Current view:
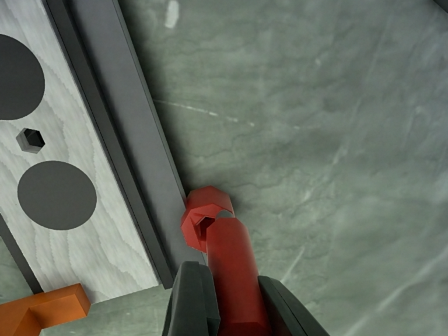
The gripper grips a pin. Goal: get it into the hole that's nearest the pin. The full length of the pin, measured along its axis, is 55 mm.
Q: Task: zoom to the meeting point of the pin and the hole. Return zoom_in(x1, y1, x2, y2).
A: zoom_in(170, 160, 280, 270)
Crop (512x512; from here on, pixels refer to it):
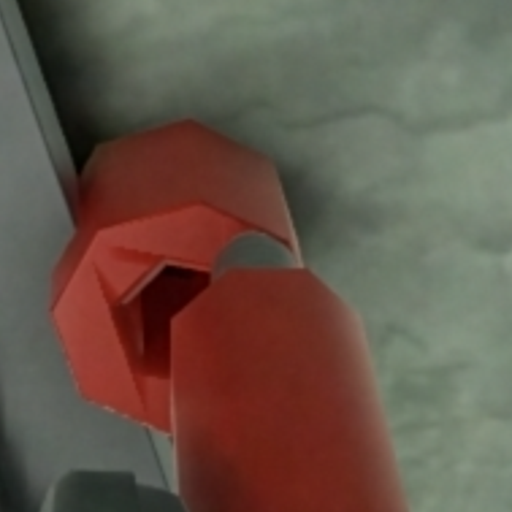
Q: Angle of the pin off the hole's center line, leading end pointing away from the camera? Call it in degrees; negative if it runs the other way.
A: 0
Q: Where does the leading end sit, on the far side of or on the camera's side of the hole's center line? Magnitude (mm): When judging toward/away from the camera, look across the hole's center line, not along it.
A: camera's side, 5.8 mm
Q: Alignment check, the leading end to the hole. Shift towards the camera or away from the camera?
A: away
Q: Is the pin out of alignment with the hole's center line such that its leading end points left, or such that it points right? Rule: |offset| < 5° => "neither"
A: neither
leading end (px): (251, 254)
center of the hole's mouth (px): (185, 322)
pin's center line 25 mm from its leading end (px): (280, 458)
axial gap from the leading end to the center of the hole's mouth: 2.0 mm
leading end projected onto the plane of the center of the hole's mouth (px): (248, 241)
